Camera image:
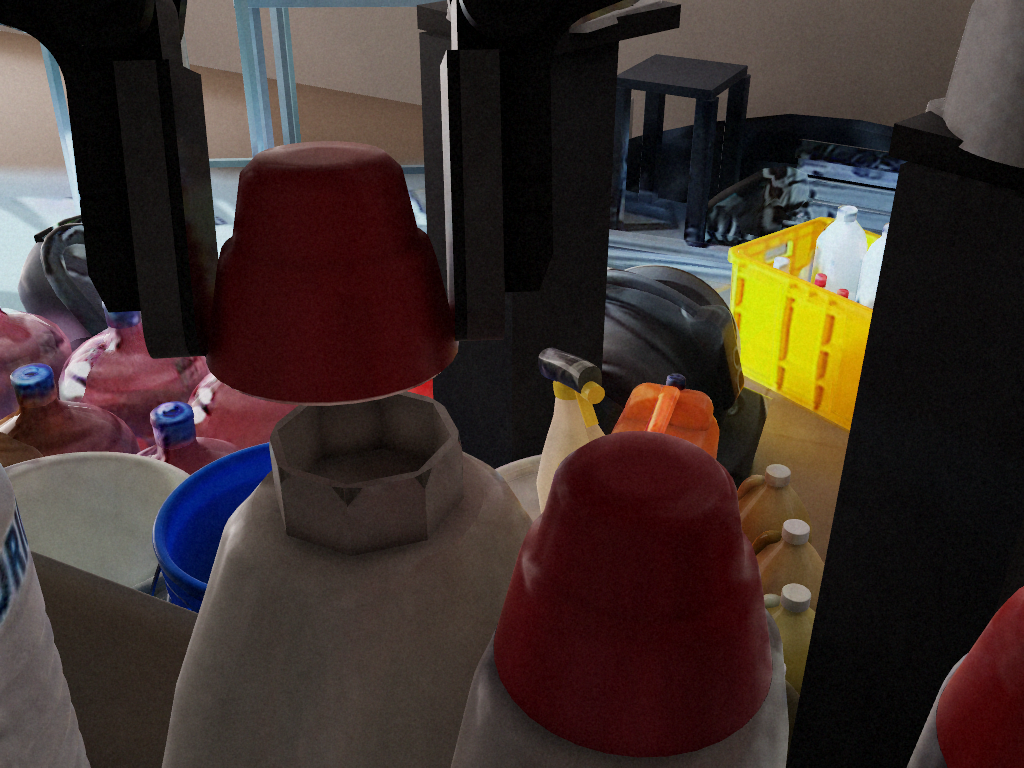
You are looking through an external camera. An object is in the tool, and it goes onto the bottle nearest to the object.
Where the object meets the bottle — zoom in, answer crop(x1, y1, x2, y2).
crop(170, 80, 710, 620)
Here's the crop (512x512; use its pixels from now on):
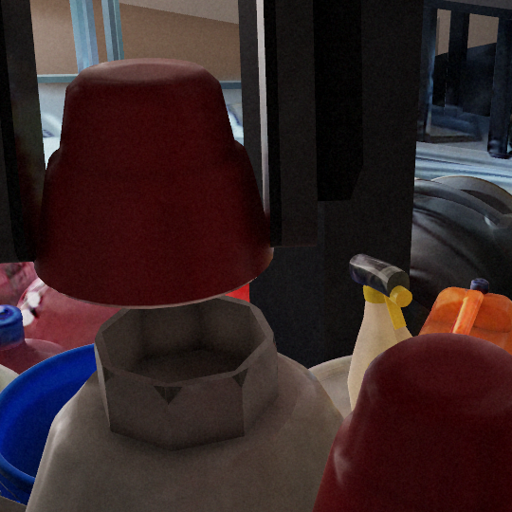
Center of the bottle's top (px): x=184, y=334
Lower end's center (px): x=156, y=259
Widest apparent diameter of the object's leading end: 238 px
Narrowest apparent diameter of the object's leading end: 95 px
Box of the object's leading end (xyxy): [35, 216, 273, 312]
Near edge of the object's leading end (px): x=159, y=311
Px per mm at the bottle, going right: 6.5
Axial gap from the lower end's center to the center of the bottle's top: 13.4 mm
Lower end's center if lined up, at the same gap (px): x=178, y=259
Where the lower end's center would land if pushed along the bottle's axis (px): x=162, y=335
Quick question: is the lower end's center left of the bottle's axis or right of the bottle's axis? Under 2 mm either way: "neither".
Left
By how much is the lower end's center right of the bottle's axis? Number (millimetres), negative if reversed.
-3.3
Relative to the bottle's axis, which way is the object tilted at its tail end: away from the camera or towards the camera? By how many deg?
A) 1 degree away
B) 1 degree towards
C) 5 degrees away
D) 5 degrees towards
C
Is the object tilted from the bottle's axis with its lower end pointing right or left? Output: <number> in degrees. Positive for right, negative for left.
-1
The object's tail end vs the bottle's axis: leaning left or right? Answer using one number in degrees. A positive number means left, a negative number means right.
-1
